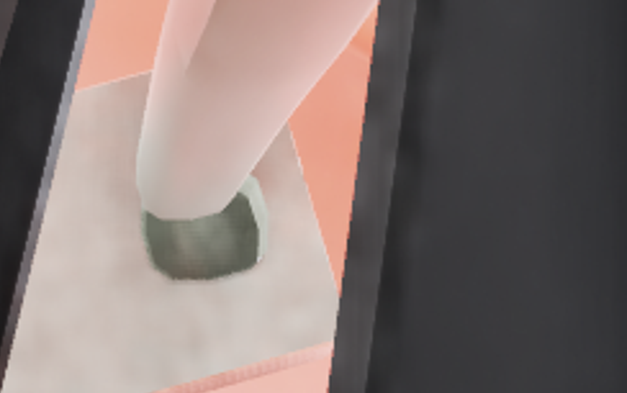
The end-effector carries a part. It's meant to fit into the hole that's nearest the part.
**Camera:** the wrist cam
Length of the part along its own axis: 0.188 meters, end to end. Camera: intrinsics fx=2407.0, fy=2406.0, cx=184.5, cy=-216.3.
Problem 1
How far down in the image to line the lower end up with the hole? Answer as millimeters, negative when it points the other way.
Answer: 3
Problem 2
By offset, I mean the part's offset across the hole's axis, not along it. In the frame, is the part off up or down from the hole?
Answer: up
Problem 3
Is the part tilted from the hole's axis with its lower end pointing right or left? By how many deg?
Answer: left, 1°
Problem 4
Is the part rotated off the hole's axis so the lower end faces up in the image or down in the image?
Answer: down
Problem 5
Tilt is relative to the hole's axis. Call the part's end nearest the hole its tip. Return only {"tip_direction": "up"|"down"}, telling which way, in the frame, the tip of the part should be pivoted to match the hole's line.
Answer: {"tip_direction": "up"}
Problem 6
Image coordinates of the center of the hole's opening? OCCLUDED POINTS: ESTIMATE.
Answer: [204, 222]
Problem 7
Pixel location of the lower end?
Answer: [185, 176]
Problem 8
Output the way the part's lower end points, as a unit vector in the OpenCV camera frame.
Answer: [-0.07, 0.36, 0.93]
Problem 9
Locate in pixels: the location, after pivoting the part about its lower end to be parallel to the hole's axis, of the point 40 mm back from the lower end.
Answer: [210, 92]
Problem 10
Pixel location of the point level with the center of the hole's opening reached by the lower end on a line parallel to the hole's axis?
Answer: [182, 185]
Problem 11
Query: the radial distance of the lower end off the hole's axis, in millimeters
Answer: 4 mm
